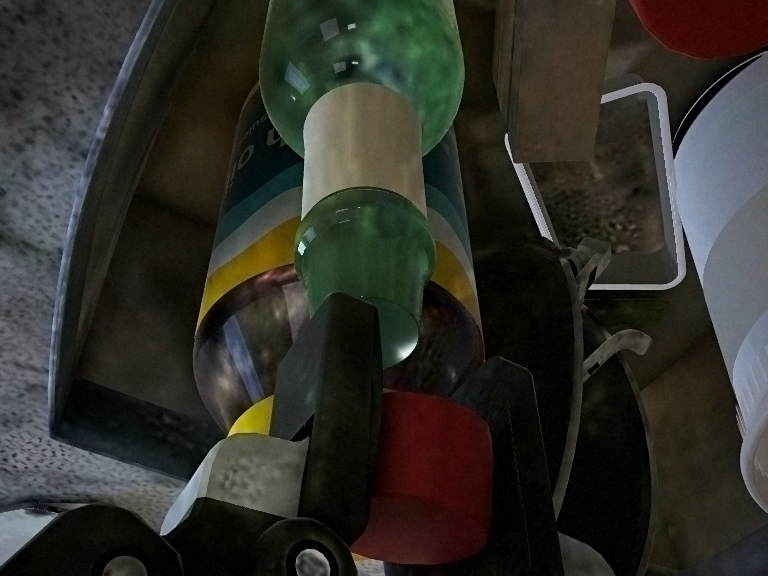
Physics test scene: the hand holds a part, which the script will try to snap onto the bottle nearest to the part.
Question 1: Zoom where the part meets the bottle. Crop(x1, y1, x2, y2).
crop(250, 146, 680, 576)
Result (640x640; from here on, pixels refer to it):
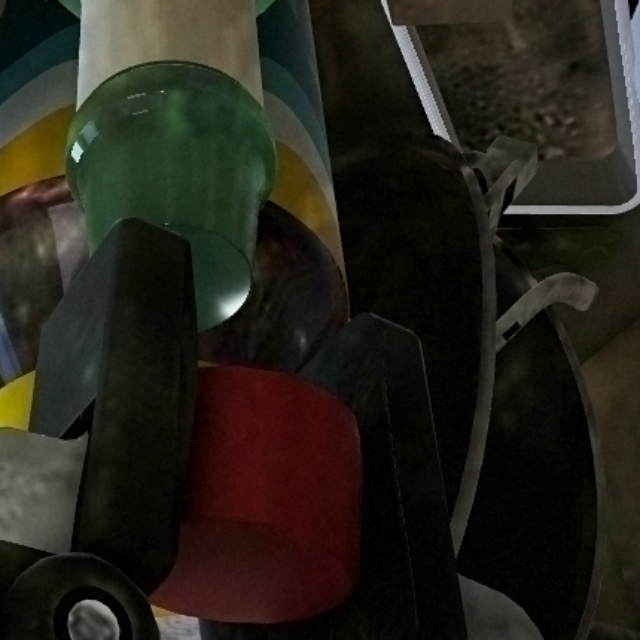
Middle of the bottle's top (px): [172, 282]
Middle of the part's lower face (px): [239, 428]
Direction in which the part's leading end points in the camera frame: [0.11, -0.78, 0.61]
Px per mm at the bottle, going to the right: 9.1
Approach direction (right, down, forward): [-0.02, -0.68, 0.73]
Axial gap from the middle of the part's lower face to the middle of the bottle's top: 21.6 mm
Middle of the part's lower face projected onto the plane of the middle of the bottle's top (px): [230, 266]

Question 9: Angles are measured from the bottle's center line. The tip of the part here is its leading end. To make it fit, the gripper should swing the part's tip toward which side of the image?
Left

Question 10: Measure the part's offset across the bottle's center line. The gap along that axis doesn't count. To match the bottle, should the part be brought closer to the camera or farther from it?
Farther

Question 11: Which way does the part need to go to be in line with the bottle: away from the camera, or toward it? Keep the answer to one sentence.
It needs to go away from the camera.

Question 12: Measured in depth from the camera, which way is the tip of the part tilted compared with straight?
Toward the camera

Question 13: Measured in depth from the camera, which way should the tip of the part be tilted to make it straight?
Away from the camera
